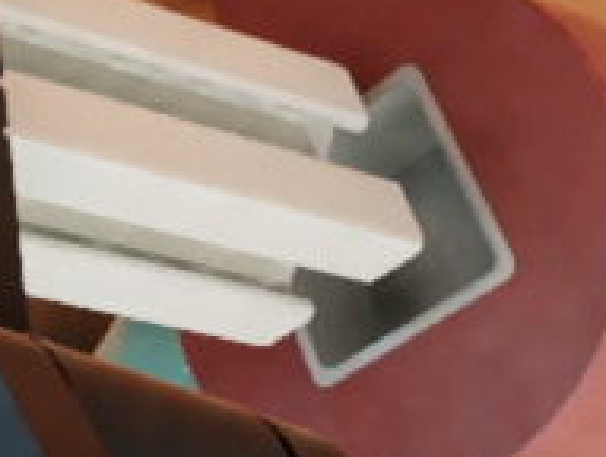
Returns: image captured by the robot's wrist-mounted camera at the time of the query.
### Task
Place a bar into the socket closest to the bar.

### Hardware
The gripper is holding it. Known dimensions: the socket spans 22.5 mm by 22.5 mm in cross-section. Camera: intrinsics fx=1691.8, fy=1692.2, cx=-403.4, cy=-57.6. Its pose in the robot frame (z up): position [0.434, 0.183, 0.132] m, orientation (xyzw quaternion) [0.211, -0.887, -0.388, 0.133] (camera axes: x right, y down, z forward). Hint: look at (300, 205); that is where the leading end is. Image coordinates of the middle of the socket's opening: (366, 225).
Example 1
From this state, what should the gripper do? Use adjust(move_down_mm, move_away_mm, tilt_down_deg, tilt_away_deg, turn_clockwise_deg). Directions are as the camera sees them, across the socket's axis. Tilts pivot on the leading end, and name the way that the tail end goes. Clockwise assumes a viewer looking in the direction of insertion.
adjust(0.0, 2.1, -1, 1, -1)

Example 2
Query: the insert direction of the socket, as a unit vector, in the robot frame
[-1.00, 0.00, 0.00]

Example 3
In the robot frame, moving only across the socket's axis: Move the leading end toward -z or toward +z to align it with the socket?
-z

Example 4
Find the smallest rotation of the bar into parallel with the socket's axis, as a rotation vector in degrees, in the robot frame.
[0, 1, 0]

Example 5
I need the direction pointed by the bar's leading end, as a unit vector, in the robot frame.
[-1.00, -0.01, -0.02]
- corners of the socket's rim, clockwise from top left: (251, 190), (407, 76), (502, 265), (324, 374)
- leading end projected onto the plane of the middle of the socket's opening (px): (382, 230)
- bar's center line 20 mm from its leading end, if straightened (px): (150, 161)
